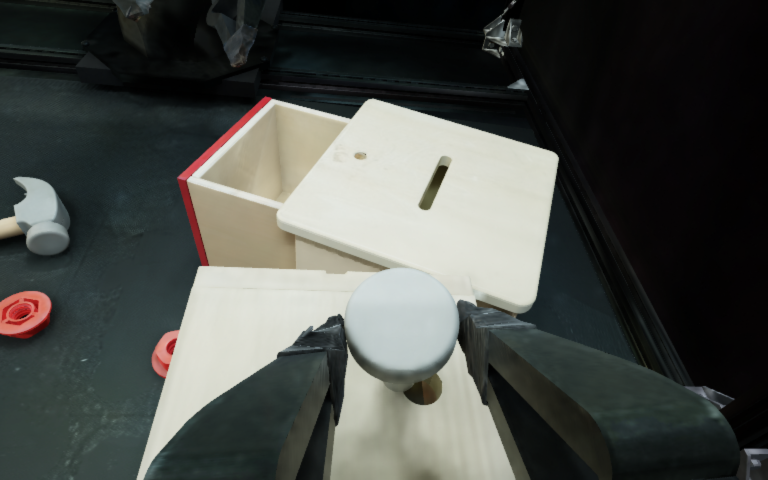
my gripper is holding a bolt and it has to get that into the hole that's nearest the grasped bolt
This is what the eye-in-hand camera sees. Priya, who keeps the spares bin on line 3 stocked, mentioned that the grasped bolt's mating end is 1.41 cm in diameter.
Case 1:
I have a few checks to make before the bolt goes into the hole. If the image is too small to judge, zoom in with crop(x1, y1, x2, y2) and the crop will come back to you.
crop(310, 270, 490, 450)
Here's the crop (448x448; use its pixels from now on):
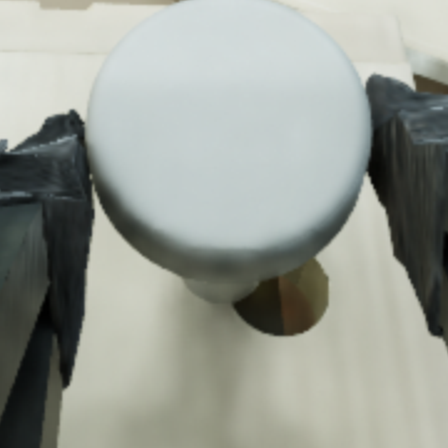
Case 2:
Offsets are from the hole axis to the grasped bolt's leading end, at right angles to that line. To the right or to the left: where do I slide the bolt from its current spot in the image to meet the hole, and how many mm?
To the right, 10 mm
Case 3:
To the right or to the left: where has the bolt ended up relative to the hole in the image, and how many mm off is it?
To the left, 10 mm
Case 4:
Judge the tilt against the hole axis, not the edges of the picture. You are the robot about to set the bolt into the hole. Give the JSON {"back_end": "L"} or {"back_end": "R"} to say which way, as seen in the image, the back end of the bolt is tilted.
{"back_end": "L"}
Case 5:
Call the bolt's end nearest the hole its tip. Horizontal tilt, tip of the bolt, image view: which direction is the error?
Right
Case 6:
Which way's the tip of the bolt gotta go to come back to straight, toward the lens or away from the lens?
Toward
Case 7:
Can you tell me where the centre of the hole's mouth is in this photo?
(278, 285)
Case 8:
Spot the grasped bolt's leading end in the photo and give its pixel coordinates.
(221, 260)
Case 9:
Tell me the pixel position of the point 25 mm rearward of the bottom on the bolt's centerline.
(224, 204)
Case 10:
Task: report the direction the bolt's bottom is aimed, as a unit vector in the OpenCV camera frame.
[0.01, 0.54, 0.84]
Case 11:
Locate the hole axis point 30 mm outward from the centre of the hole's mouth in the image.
(315, 185)
